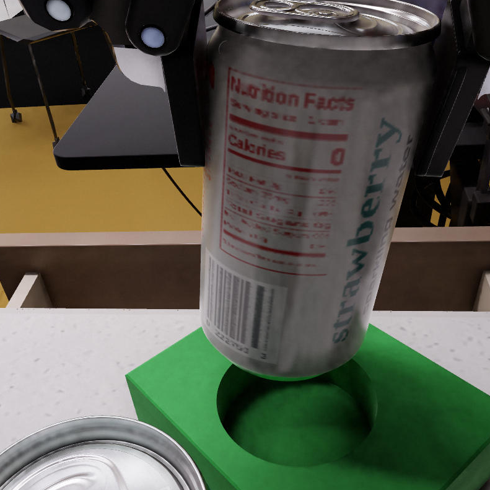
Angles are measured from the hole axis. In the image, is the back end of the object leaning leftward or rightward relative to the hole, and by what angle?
Rightward, 7°

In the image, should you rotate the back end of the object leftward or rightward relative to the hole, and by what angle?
Leftward, 7°

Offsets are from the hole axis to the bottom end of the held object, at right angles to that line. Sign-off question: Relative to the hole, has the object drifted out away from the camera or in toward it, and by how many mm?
Out away from the camera, 8.9 mm

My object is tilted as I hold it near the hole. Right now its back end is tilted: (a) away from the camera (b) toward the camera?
a

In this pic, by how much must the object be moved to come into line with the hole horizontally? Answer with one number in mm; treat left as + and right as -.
-5.4 mm

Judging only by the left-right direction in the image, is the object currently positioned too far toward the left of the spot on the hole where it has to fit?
Yes
